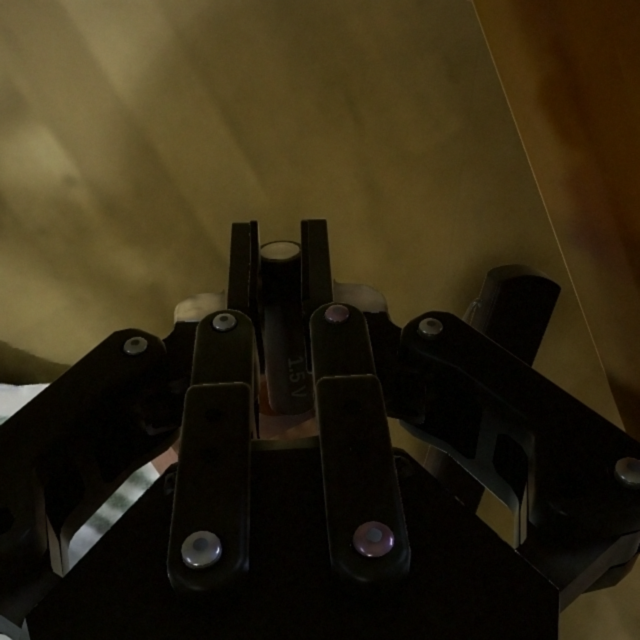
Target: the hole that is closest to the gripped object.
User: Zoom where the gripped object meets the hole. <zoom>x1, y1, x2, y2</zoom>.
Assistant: <zoom>170, 200, 420, 450</zoom>
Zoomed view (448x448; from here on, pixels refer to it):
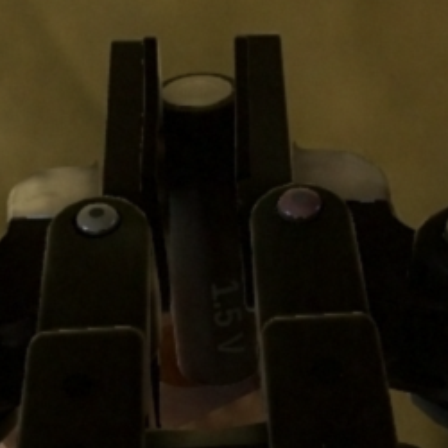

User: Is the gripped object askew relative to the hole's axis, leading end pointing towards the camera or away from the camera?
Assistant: Towards

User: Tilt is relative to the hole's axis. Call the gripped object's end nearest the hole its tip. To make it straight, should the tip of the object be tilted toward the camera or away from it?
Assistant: The tip should be tilted 9° away from the camera.

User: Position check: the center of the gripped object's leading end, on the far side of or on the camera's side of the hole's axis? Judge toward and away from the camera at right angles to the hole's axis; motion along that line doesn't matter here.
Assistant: Camera's side

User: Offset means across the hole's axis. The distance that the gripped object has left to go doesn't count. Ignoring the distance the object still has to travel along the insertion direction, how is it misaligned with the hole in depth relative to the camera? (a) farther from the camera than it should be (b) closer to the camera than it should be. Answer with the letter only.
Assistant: b

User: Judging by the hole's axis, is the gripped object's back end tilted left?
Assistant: Yes

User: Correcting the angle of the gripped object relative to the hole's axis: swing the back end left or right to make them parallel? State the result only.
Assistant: Right
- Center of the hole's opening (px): [187, 354]
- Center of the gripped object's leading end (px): [221, 368]
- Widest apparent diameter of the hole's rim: 92 px
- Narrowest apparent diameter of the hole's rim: 65 px
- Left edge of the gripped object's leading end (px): [180, 370]
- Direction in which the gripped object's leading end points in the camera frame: [0.05, 0.86, 0.51]
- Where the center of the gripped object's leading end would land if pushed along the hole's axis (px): [221, 371]
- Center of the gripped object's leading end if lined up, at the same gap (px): [187, 350]
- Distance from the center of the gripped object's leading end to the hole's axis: 6.9 mm
